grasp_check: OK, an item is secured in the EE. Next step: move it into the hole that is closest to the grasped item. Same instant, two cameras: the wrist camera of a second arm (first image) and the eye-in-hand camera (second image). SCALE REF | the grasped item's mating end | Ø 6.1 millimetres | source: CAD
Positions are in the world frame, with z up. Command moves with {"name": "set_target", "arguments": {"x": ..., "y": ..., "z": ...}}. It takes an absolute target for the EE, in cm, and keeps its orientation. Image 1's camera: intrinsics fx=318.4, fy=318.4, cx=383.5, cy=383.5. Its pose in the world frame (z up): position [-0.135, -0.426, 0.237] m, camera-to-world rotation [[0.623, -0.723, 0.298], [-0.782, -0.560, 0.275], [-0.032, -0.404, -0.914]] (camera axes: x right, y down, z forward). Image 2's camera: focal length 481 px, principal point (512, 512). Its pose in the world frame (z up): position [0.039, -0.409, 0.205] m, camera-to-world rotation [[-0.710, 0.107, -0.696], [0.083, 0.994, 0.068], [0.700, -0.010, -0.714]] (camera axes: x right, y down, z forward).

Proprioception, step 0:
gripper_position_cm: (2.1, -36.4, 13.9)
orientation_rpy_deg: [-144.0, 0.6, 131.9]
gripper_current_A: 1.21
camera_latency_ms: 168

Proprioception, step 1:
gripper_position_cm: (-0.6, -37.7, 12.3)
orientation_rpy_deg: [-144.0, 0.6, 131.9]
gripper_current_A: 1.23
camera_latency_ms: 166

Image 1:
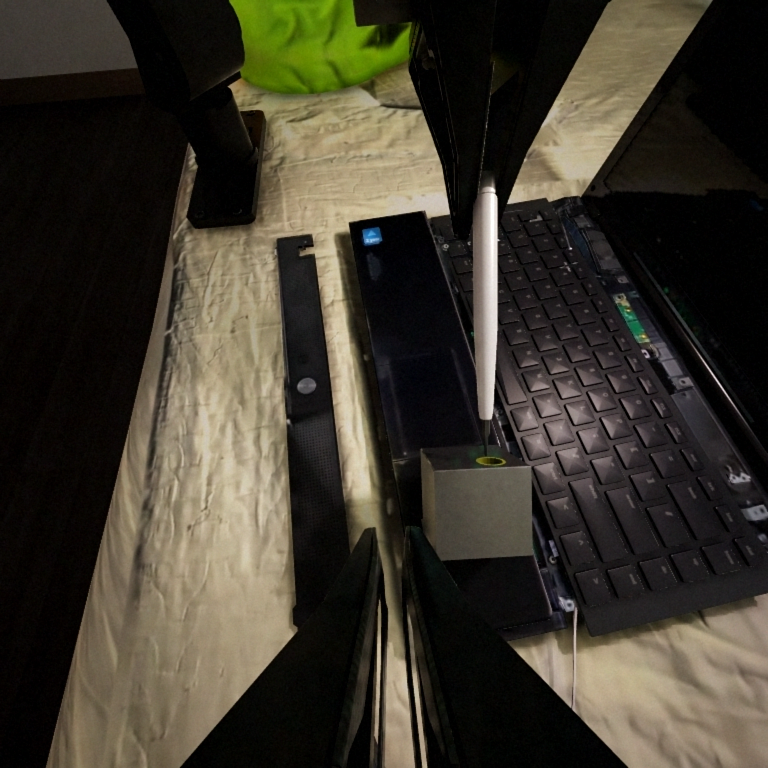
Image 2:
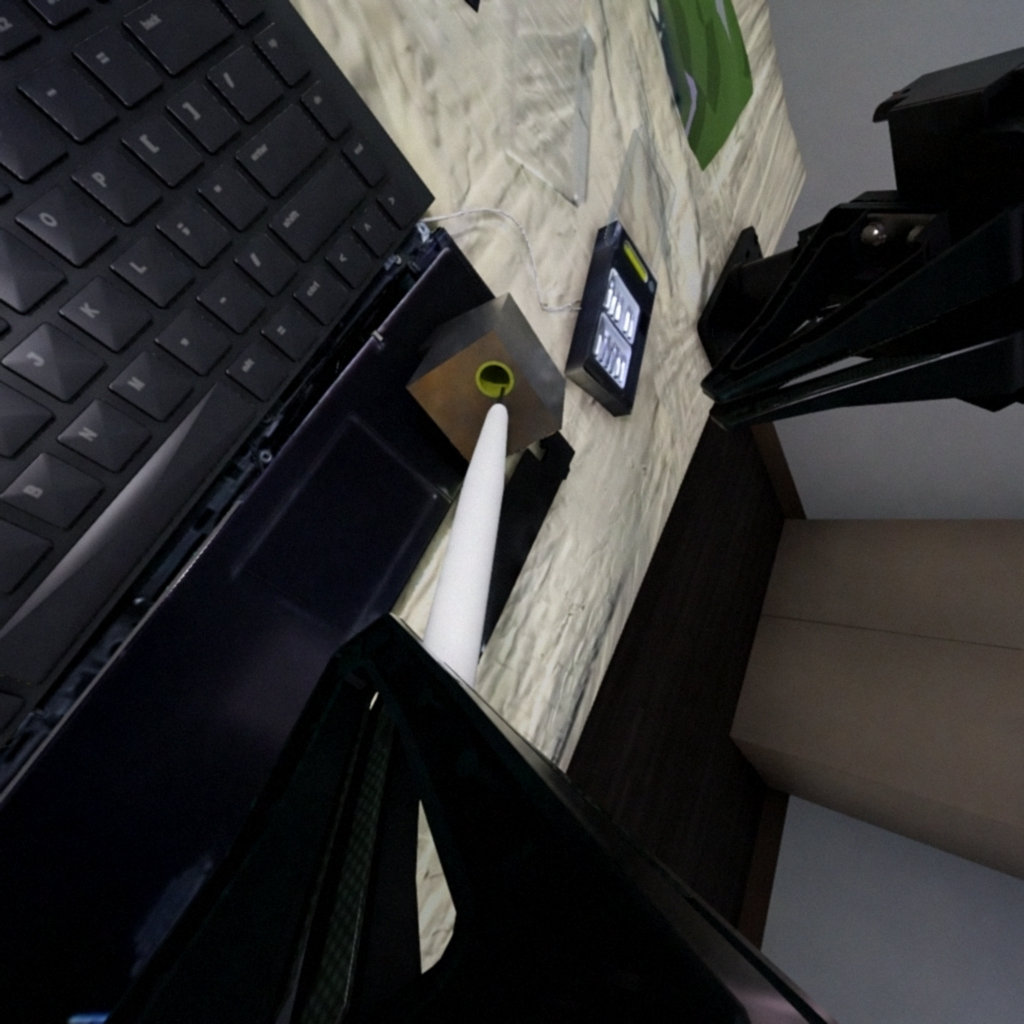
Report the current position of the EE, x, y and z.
(-0.6, -37.7, 12.3)

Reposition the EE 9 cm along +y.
{"name": "set_target", "arguments": {"x": -0.6, "y": -28.7, "z": 12.3}}

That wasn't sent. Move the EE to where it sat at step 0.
{"name": "set_target", "arguments": {"x": 2.1, "y": -36.4, "z": 13.9}}
